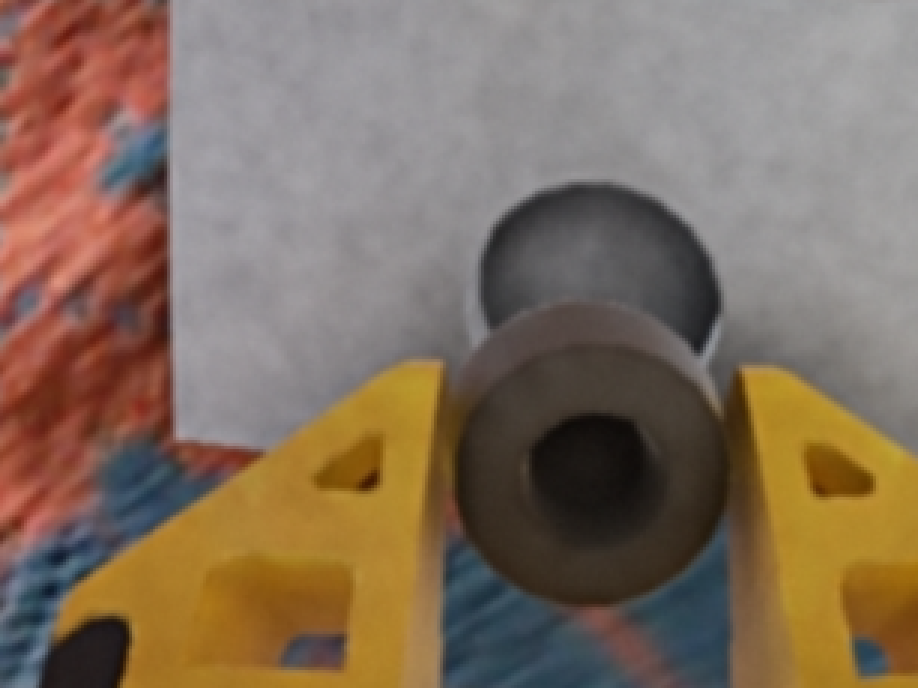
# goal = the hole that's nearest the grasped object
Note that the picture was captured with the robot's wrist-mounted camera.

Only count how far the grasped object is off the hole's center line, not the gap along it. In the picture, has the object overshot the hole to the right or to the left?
It has overshot to the right.
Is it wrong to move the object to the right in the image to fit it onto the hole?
Yes
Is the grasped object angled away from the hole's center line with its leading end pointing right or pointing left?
Left
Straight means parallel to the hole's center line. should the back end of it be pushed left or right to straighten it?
left
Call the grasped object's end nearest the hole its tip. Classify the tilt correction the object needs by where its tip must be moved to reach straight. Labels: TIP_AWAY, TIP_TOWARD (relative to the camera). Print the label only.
TIP_TOWARD
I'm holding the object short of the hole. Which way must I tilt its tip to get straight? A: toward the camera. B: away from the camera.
A
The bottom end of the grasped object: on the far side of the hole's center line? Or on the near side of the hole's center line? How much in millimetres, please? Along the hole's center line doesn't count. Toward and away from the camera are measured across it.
Far side, 6.4 mm
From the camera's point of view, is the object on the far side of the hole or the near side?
The far side
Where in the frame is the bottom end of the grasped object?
(580, 434)
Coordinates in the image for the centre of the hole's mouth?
(591, 308)
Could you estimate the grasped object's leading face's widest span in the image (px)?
279 px
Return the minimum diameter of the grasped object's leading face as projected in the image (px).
262 px
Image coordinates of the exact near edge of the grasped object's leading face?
(623, 302)
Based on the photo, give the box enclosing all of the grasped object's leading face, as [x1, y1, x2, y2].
[440, 298, 718, 562]
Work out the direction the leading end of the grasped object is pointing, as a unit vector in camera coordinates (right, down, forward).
[-0.06, -0.11, 0.99]
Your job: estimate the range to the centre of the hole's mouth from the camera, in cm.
14.2 cm
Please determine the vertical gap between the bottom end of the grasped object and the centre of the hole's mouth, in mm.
17.9 mm
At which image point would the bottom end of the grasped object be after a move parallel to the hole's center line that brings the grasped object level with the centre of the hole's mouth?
(599, 374)
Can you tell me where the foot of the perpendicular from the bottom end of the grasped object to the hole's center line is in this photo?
(571, 360)
